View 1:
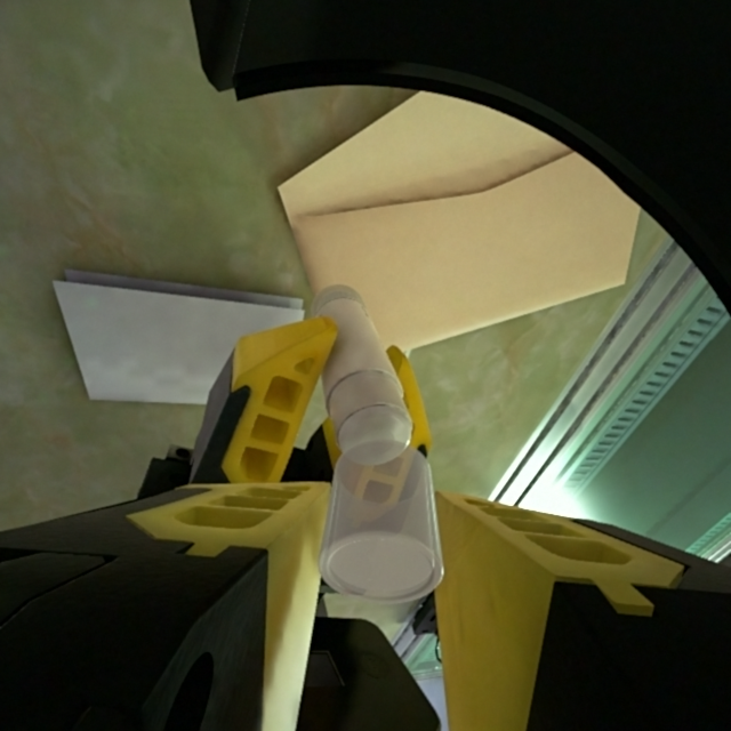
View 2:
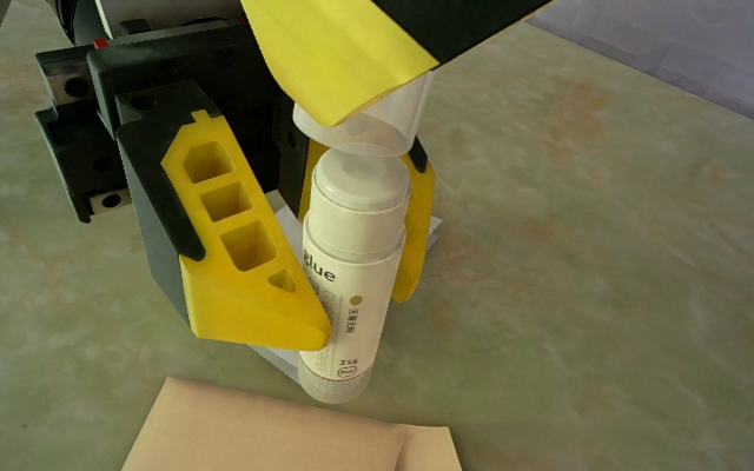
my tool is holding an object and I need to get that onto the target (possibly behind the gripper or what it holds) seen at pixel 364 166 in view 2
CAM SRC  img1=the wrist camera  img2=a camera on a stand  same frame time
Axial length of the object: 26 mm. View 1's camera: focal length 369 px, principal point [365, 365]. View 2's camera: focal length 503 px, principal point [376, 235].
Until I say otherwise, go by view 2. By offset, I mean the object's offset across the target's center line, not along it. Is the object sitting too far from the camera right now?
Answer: Yes
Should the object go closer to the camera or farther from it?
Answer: Closer
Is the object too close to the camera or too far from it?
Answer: Too far
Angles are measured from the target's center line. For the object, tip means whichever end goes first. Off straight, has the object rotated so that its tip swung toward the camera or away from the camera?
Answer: Toward the camera
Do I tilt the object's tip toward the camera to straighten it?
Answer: No.
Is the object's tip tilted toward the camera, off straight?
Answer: Yes.
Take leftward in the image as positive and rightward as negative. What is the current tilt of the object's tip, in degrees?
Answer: 7°
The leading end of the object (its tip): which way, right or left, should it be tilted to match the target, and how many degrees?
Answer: Right, 7°
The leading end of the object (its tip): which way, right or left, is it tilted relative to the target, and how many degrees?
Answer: Left, 7°
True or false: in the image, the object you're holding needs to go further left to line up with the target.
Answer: False
